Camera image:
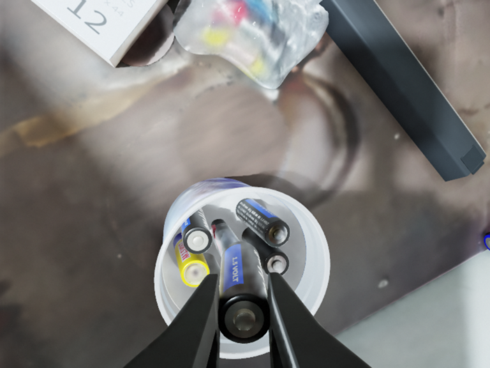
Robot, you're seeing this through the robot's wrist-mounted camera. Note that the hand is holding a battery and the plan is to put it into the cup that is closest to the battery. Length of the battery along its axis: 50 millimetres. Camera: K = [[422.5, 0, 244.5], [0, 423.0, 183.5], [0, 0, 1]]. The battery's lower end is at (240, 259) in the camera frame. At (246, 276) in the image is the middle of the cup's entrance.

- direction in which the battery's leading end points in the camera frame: [-0.03, -0.14, 0.99]
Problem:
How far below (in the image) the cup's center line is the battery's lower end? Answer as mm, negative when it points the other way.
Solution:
-19.5
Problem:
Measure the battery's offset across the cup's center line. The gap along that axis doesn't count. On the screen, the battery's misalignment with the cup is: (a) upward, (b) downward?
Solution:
(a) upward
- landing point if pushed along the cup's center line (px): (225, 236)
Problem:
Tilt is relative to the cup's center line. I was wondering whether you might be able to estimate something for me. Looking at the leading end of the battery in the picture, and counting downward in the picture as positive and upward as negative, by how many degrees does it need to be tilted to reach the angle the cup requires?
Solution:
-3°
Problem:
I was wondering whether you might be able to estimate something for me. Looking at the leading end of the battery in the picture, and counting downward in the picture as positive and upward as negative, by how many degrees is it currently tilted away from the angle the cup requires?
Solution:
+3°
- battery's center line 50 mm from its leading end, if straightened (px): (284, 327)
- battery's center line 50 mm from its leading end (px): (244, 321)
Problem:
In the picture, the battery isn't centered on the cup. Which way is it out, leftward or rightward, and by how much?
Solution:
Leftward, 9.6 mm
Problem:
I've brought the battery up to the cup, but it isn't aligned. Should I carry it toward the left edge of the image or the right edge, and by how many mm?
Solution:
The right edge, 9.6 mm
